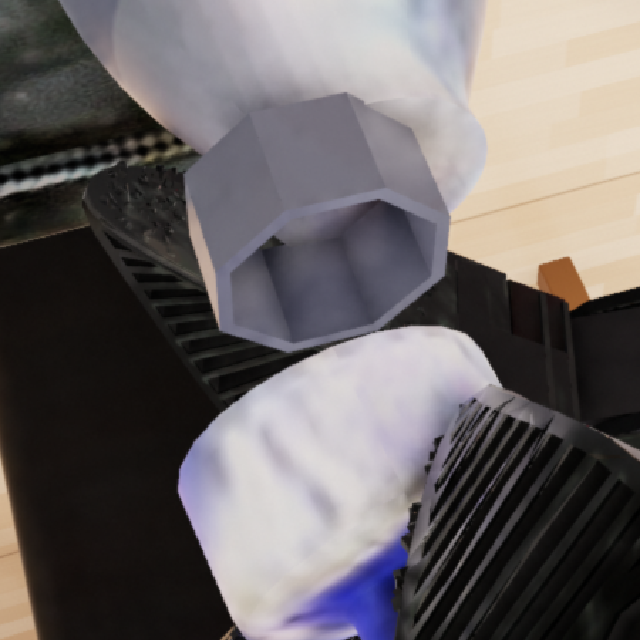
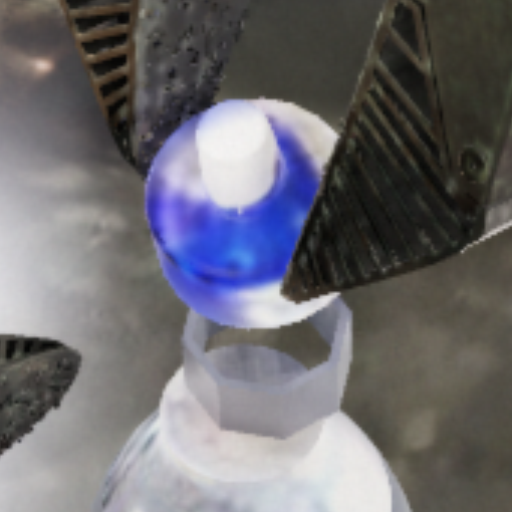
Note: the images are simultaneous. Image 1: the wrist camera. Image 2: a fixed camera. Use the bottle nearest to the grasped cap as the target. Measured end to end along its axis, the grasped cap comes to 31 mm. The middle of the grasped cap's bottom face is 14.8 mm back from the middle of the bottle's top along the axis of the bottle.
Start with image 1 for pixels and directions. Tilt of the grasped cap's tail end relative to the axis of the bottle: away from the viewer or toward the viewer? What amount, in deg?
6° away

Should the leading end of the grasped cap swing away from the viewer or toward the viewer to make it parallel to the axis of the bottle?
Away

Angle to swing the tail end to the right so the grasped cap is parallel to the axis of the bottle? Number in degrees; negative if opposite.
-6

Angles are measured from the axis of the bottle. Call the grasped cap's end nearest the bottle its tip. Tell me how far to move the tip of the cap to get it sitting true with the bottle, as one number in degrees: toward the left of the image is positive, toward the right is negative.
-6°

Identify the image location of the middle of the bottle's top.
(335, 274)

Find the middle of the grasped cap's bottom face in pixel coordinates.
(331, 421)

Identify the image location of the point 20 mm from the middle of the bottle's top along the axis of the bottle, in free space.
(400, 449)

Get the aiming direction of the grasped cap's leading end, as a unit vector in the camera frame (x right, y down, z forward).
[-0.43, -0.78, 0.46]

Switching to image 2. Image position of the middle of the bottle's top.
(266, 325)

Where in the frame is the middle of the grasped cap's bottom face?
(262, 238)

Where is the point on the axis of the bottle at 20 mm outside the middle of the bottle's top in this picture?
(262, 245)

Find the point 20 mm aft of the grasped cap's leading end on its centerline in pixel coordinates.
(243, 168)

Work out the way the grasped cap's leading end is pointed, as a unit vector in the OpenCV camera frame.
[0.11, 0.47, 0.88]

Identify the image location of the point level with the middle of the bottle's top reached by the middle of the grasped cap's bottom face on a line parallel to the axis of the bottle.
(265, 297)

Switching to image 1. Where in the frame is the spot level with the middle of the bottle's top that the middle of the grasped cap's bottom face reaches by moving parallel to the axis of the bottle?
(286, 293)
